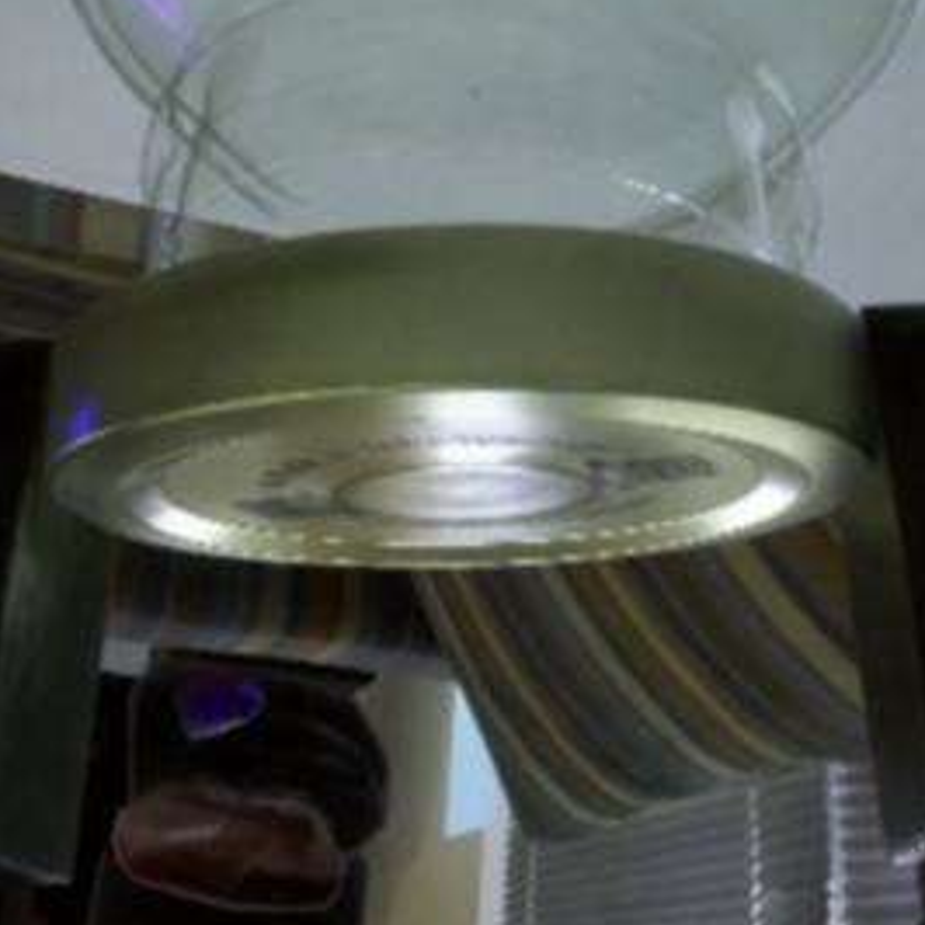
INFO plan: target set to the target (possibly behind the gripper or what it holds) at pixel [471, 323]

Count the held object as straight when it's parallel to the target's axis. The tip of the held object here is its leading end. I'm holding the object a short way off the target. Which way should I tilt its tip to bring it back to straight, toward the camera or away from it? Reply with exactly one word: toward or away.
away
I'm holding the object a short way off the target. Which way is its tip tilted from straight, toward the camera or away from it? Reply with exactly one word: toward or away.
toward
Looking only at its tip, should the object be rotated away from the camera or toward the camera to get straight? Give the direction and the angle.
Away from the camera, 7°
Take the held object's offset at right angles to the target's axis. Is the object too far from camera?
No
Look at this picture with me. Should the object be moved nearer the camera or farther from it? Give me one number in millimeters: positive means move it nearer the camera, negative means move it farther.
-2.6 mm
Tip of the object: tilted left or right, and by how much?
Left by 5°
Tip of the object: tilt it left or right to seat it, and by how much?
Right by 5°
